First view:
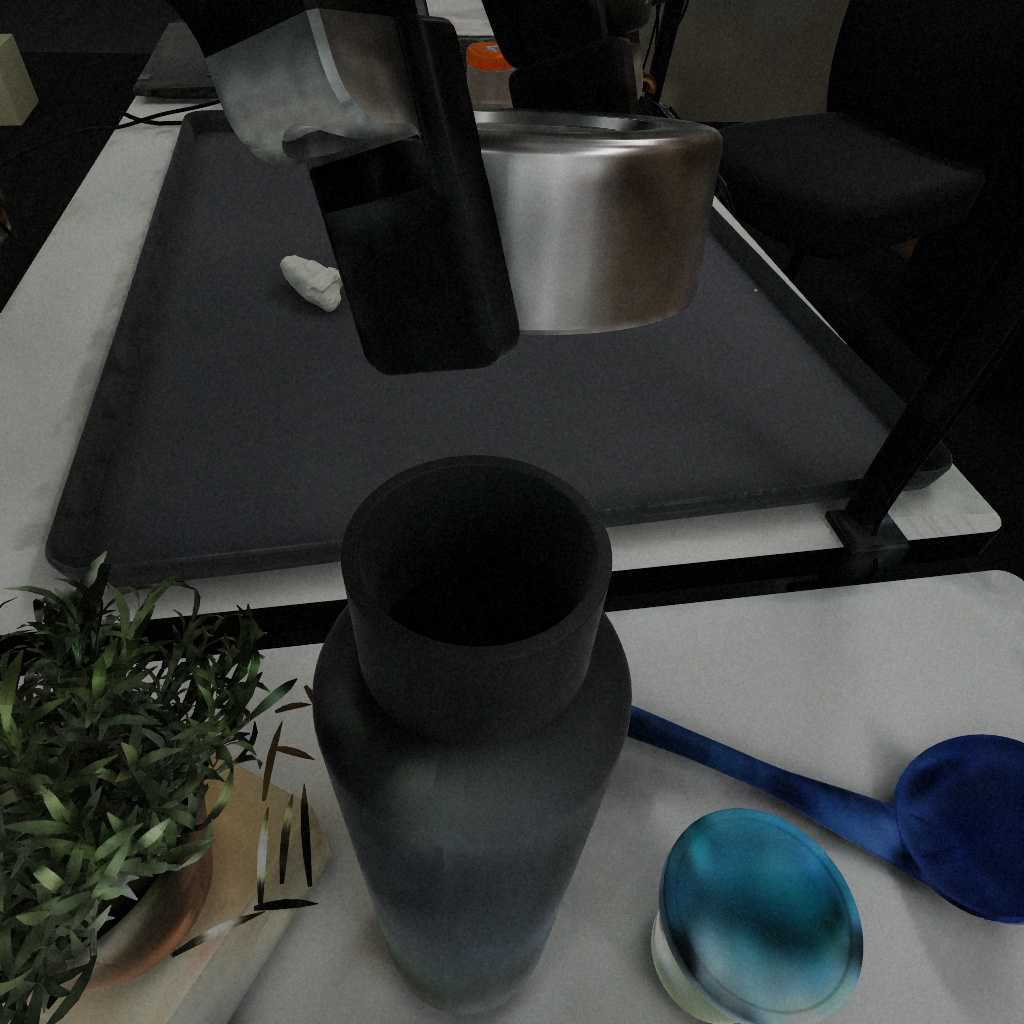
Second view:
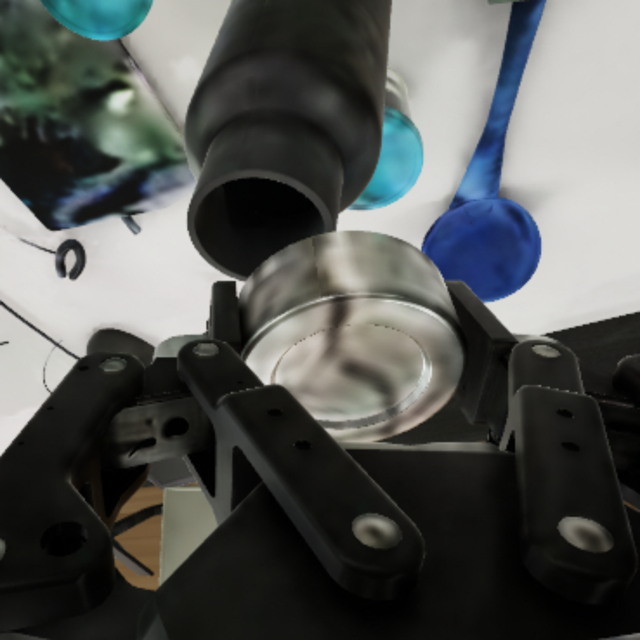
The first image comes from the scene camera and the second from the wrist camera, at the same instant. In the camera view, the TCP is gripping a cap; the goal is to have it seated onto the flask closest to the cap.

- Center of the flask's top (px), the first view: (478, 544)
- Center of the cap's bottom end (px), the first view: (525, 280)
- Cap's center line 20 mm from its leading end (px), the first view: (530, 145)
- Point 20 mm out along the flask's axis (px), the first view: (480, 461)
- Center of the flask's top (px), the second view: (259, 233)
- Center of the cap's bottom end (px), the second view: (337, 316)
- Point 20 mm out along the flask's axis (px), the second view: (248, 278)
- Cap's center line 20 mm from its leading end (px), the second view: (347, 371)
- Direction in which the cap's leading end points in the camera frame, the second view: [0.01, -0.73, 0.69]
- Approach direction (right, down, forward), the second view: [0.20, -0.79, 0.57]
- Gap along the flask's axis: 36.6 mm
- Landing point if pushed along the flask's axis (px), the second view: (346, 226)
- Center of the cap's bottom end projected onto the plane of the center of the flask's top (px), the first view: (513, 446)
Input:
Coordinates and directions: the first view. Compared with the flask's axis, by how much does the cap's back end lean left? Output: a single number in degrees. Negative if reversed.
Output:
2
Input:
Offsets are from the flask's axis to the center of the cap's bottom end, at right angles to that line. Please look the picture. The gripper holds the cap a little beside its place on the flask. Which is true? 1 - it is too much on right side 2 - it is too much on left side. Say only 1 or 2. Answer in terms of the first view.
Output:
1
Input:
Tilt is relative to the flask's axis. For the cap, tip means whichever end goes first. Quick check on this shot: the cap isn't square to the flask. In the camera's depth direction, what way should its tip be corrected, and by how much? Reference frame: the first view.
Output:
Away from the camera, 13°
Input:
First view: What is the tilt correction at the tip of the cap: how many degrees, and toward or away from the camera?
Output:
13° away from the camera
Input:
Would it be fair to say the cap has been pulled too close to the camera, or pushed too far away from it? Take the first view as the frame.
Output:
pushed
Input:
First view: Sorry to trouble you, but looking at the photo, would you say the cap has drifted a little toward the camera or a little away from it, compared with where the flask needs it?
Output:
away
